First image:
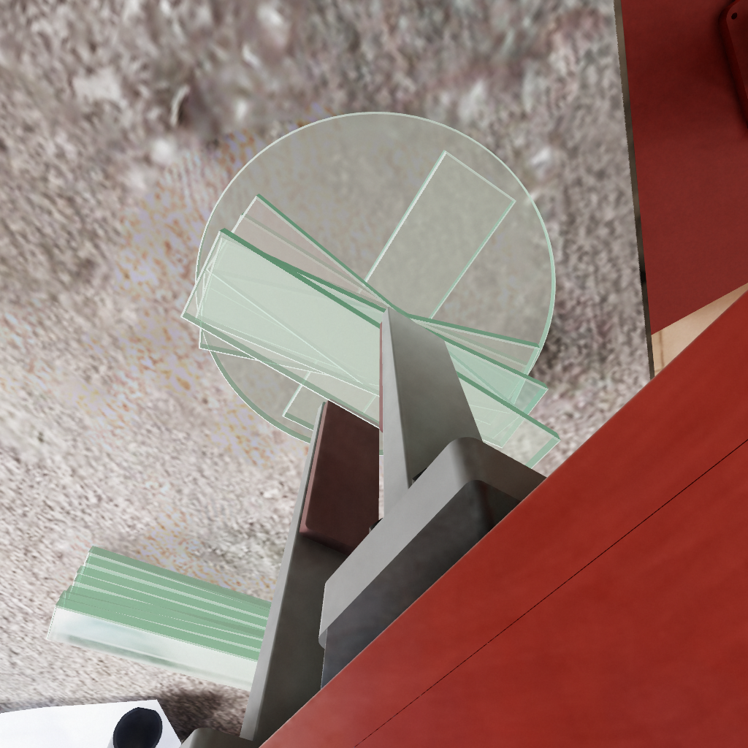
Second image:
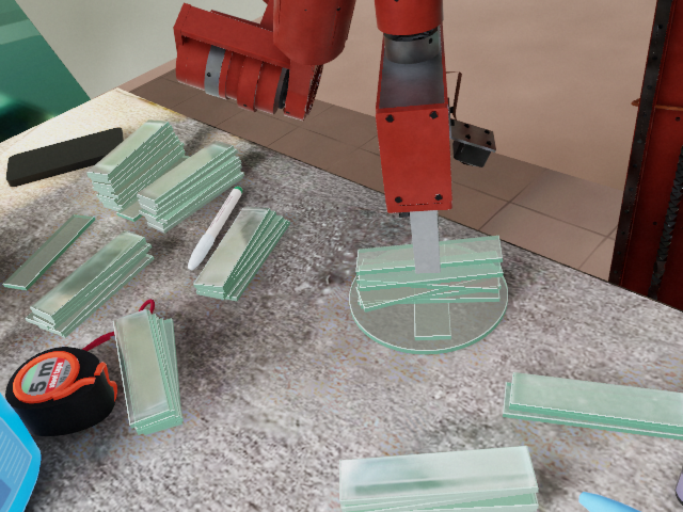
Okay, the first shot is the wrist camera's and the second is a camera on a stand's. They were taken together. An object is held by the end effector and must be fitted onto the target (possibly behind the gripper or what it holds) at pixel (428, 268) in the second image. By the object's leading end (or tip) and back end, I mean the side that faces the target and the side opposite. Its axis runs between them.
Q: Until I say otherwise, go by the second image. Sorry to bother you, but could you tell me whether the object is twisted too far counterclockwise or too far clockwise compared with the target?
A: Clockwise
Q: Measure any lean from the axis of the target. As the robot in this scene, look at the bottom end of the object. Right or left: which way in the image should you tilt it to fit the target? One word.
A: left
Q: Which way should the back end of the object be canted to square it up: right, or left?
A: It should be canted right.
